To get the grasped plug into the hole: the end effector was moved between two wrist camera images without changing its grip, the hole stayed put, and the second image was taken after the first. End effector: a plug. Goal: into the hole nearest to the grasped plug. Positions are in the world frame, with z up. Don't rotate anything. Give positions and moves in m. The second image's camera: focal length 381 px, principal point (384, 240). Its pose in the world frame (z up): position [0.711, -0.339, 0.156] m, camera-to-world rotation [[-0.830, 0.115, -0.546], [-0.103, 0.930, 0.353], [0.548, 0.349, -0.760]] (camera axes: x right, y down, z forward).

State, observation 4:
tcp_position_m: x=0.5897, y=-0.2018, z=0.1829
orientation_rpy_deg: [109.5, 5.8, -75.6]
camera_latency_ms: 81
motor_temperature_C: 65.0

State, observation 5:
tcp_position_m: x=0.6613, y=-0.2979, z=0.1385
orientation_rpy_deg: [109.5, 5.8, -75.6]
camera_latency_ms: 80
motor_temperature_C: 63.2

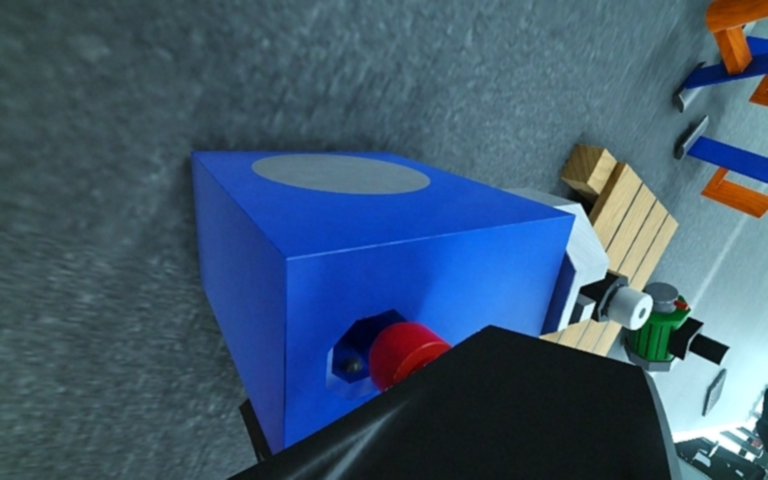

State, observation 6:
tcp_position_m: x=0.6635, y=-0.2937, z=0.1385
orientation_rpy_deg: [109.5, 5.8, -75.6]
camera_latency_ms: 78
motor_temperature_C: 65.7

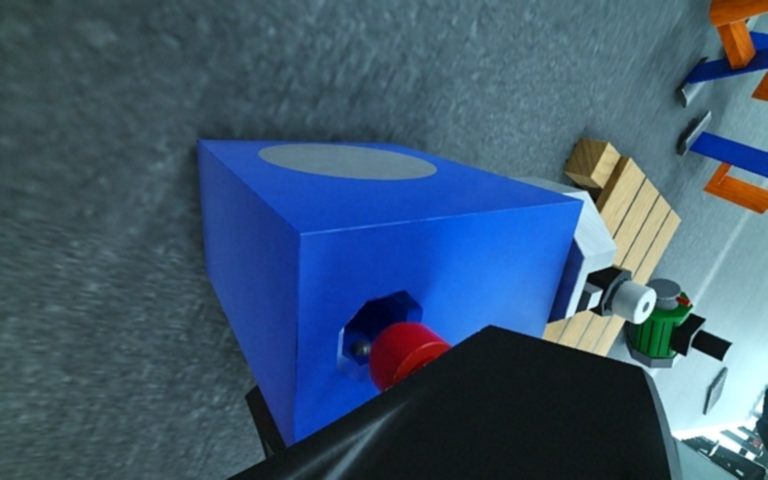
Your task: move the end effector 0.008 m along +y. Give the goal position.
x=0.6635, y=-0.2857, z=0.1385
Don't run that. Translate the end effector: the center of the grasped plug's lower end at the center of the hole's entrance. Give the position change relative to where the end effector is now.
x=0.0004, y=-0.0003, z=-0.0041
